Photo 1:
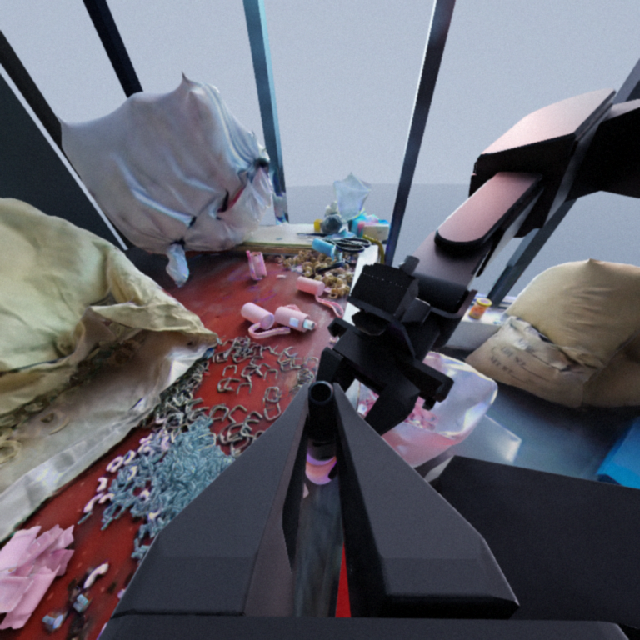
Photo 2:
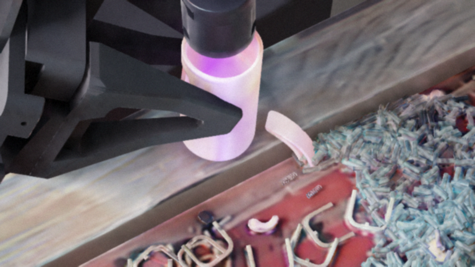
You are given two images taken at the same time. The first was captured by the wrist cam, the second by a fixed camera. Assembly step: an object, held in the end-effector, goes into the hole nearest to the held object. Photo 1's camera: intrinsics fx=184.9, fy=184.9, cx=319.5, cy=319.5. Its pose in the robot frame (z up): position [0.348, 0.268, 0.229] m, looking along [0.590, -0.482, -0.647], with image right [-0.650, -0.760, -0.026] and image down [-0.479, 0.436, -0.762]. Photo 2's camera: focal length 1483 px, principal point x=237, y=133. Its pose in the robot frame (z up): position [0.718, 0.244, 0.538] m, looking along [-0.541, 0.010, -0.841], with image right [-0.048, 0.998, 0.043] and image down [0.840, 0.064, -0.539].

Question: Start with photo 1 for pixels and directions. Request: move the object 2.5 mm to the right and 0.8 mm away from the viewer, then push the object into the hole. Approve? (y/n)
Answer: No. That move goes the wrong way. Tilt the object's back end 4 degrees toward the viewer, pivoting on its bottom. Move the object 2.5 mm to the left and 0.8 mm away from the viewer. Then push it straight in.
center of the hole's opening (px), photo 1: x=318, y=440
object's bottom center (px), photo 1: x=322, y=437
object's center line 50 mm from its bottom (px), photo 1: x=320, y=395
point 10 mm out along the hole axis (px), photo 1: x=318, y=435
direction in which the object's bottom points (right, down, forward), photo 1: [0.02, 0.81, 0.59]
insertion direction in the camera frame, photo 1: [0.03, 0.76, 0.65]
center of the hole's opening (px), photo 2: x=222, y=47
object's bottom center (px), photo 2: x=219, y=29
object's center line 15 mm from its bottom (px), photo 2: x=218, y=6
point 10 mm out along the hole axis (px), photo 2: x=223, y=31
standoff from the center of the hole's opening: 8.4 mm
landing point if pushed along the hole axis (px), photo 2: x=218, y=42
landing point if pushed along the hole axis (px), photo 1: x=322, y=441

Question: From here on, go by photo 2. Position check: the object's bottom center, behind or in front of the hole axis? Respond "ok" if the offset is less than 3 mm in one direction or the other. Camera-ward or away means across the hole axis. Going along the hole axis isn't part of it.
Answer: ok

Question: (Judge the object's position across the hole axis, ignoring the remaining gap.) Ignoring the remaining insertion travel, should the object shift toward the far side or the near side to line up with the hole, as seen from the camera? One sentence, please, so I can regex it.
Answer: It should shift toward the near side.
